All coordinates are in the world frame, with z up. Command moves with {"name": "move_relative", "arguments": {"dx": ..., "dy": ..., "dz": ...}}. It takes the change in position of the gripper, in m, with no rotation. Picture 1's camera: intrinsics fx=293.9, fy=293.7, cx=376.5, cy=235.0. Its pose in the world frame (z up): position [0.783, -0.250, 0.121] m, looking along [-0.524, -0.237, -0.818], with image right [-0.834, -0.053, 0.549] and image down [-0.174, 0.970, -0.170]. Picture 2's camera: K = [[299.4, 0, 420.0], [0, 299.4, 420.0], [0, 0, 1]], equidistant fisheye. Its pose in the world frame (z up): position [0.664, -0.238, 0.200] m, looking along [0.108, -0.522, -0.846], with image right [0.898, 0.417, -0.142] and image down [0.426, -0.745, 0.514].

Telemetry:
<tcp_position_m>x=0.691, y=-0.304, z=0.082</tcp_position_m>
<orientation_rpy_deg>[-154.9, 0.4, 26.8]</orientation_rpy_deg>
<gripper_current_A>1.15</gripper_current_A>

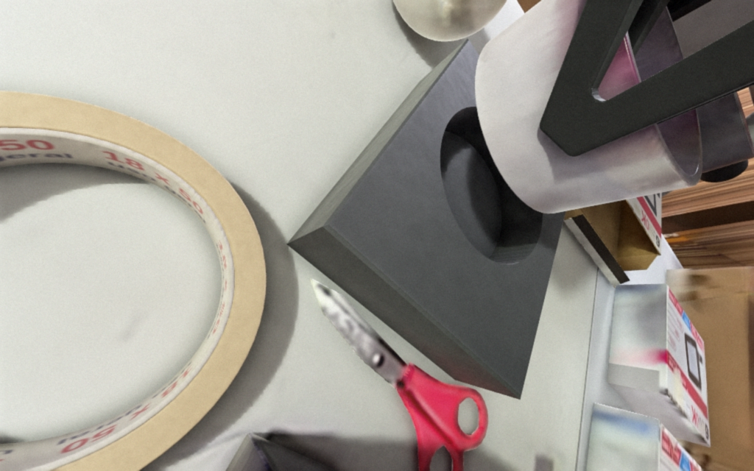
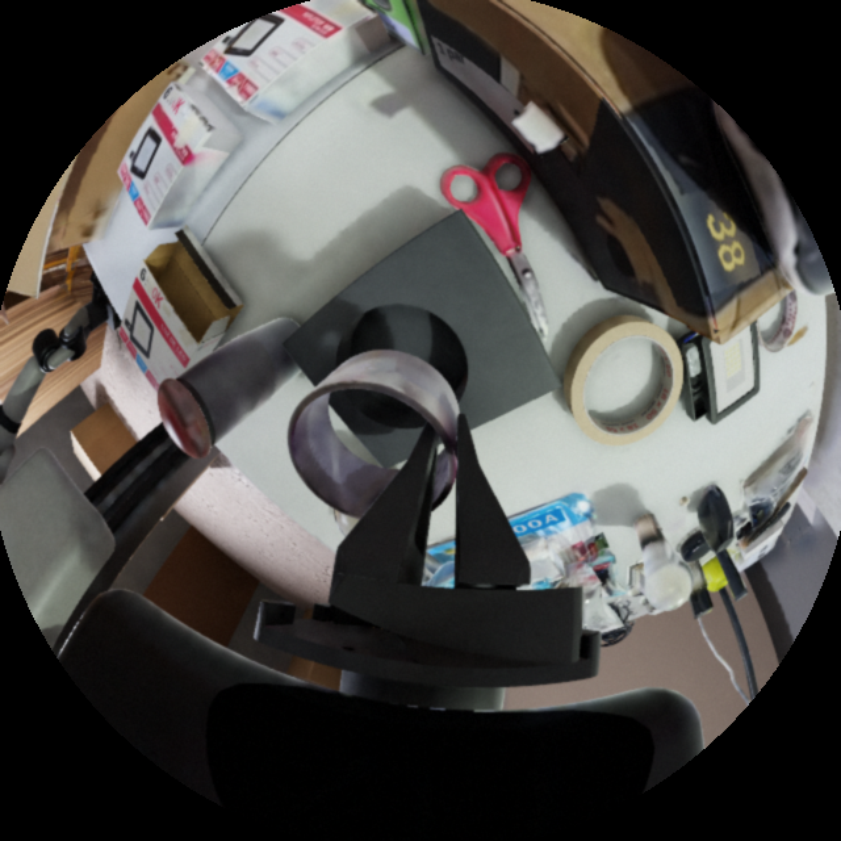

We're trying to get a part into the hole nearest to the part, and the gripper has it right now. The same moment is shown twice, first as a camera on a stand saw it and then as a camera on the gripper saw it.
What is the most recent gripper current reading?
1.15 A
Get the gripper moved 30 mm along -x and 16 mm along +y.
{"name": "move_relative", "arguments": {"dx": -0.030, "dy": 0.016, "dz": 0.000}}
